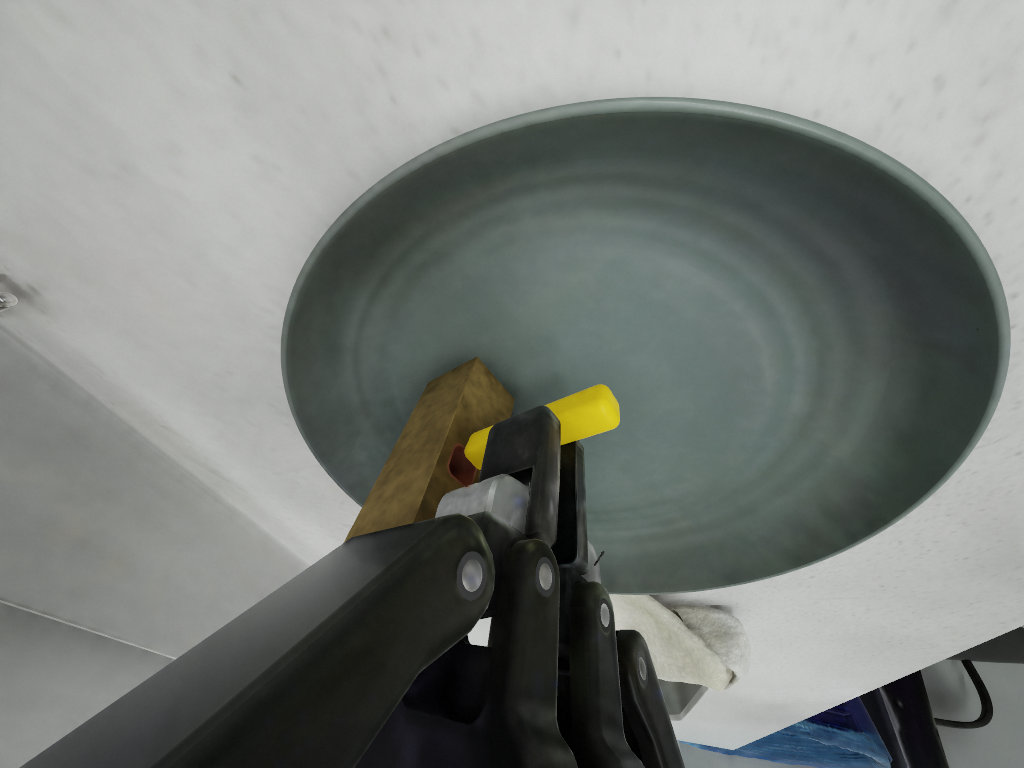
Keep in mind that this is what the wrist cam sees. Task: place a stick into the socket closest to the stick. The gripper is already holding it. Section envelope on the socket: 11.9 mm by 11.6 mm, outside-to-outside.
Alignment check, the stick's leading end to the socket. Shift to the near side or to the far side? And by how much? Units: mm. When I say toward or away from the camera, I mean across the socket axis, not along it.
Near side, 4.0 mm
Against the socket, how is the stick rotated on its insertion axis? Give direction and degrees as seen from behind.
Clockwise 5°
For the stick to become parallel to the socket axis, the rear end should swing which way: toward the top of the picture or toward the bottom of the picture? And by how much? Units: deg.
0 degrees
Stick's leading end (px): (473, 452)
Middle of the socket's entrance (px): (463, 465)
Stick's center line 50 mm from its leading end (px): (605, 406)
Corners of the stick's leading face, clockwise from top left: (469, 432), (486, 451), (477, 473), (459, 454)
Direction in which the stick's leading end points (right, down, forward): [-0.80, 0.36, 0.48]
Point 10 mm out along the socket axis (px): (485, 457)
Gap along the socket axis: 2.8 mm
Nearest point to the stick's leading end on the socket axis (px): (469, 463)
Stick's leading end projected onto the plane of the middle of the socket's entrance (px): (467, 455)
